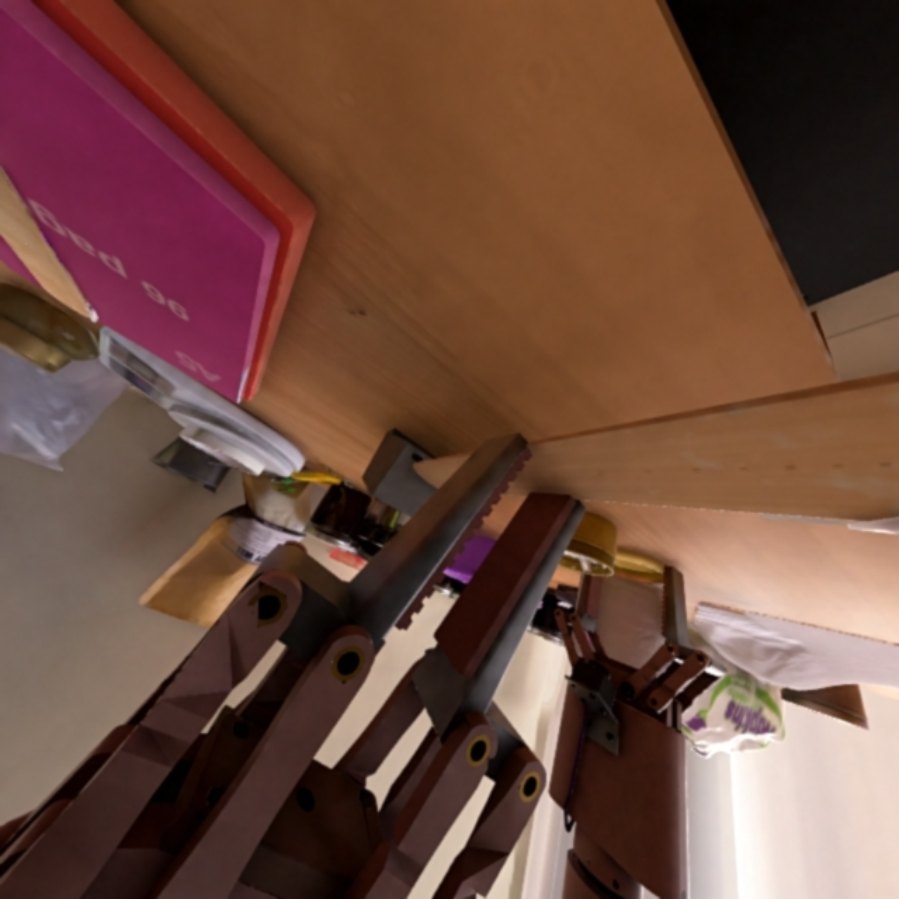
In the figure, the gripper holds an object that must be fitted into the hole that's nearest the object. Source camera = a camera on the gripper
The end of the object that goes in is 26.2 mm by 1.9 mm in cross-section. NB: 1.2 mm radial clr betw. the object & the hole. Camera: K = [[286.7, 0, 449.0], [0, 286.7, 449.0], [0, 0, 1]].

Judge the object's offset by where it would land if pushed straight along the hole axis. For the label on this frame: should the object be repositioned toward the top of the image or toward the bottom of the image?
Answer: Top
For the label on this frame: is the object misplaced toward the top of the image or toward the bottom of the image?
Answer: Bottom
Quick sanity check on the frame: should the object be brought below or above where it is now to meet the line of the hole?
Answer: Above
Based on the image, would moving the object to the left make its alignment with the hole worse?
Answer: Yes
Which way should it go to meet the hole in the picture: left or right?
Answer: Right
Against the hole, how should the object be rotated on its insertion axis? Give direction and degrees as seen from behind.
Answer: Anticlockwise 8.7°
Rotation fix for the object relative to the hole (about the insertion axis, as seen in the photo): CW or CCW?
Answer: CCW
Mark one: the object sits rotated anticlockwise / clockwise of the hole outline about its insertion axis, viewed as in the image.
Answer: clockwise
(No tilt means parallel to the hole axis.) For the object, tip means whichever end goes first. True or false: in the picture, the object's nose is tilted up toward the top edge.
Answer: False
